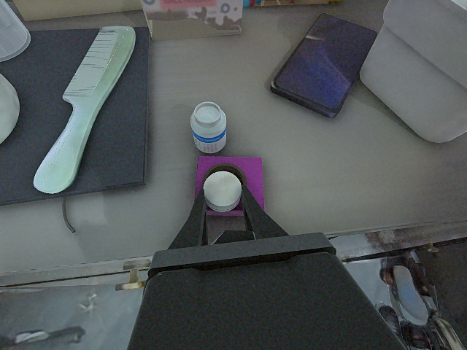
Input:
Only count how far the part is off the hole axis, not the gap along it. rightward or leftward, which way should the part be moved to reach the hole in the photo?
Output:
rightward
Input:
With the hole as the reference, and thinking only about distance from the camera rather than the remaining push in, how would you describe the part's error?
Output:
Closer to the camera than the target
